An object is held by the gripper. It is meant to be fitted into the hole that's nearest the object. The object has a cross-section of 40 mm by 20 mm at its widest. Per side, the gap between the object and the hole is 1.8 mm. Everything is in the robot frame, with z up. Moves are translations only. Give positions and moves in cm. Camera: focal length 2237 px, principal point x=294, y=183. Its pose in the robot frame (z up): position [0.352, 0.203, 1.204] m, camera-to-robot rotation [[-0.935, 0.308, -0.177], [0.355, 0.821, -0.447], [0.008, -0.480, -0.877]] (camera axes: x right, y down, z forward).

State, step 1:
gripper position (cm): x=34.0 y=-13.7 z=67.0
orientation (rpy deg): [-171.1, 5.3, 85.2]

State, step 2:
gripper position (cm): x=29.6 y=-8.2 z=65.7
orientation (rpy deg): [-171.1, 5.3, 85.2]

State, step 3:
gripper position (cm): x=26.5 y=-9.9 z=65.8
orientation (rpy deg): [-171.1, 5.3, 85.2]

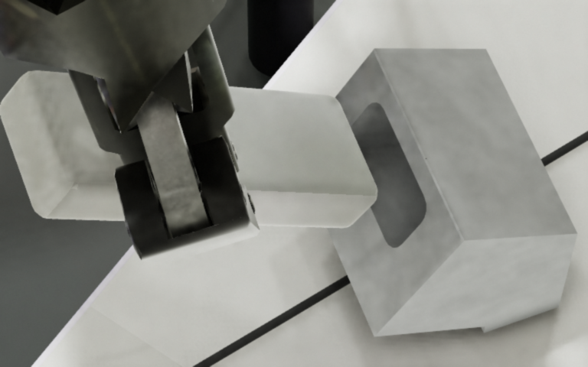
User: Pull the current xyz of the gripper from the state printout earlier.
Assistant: x=26.5 y=-9.9 z=65.8
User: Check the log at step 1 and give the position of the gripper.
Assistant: x=34.0 y=-13.7 z=67.0
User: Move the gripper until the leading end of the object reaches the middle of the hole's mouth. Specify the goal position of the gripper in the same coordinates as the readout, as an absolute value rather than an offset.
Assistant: x=25.3 y=-9.7 z=64.6
